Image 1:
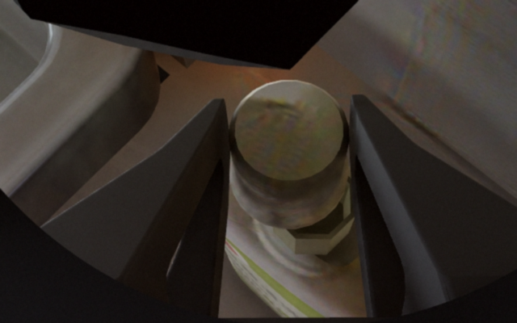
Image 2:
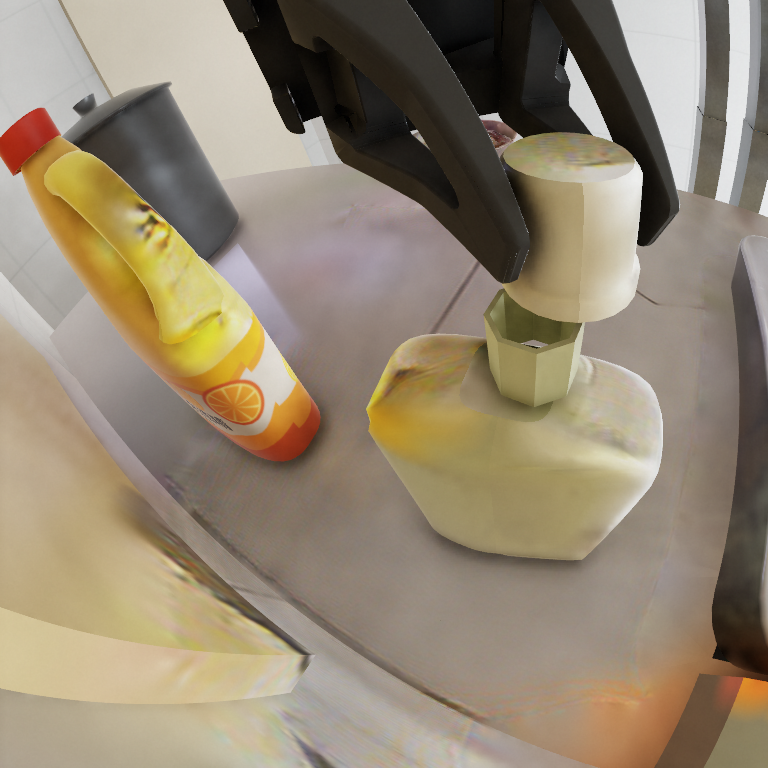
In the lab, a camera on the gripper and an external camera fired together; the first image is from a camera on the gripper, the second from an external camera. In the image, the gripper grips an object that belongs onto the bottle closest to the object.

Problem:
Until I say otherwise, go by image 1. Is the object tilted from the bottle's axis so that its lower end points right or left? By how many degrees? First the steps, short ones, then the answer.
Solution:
Lower end at [288, 171]
20 mm back along its center line: [288, 141]
If it were straight, that would be at [287, 142]
The difference has a component of 0.9 px right
At about 4.52 px/mm, that's 0.9 / 4.52 = 0.2 mm
Its back end leans asin(0.2 / 20) = 1° that way, so its lower end points left
Answer: 1° left
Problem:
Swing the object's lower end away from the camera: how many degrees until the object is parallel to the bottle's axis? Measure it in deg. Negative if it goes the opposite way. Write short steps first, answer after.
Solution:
If it were straight, the object would be seen about 19° from end-on
It's seen about 20° from end-on
Its back end leans 20 - 19 = 1° away from the camera, so its lower end points towards the camera
Answer: 1
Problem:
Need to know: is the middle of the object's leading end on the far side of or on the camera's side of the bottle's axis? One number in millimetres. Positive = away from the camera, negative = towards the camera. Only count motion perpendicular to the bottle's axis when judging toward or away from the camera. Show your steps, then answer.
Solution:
Image 1: lower end at [288, 171], bottle at [313, 197]
Image 2: lower end at [568, 271], bottle at [534, 313]
Let g be the gap along the axis, d the offset away from image 1's camera, and s the offset to the right in image 1
s ≈ -7.0 mm
In image 1 it looks 5.6 mm out along the axis: 0.29 g + 0.95 d + 0.07 s = 5.6
In image 2 it looks 9.2 mm out along the axis: 0.71 g - 0.65 d - 0.26 s = 9.2
Solving: g = 12.7 mm, d = 2.5 mm
Answer: 2.5
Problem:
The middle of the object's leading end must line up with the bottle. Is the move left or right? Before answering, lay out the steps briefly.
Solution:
Lower end at [288, 171], bottle at [313, 197]
Gap along the axis ≈ 12.7 mm
Pushed straight on, it lands at [288, 187]
Its miss has a component of 25.6 px left
Scale that way ≈ 3.67 px/mm
Offset = 25.6 / 3.67 = 7.0 mm
Answer: Right
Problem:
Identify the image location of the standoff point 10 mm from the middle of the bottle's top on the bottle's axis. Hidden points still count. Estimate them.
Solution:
[314, 186]
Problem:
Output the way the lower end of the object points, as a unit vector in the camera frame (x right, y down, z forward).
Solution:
[0.04, 0.36, 0.93]
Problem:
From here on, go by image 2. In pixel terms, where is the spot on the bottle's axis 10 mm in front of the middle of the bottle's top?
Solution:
[534, 280]
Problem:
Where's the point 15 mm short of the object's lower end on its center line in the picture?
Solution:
[570, 209]
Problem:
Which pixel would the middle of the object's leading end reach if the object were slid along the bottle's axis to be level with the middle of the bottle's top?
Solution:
[565, 314]
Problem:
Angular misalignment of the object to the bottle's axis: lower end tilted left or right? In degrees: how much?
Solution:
0°
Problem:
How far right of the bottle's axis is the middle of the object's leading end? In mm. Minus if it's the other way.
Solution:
7.4
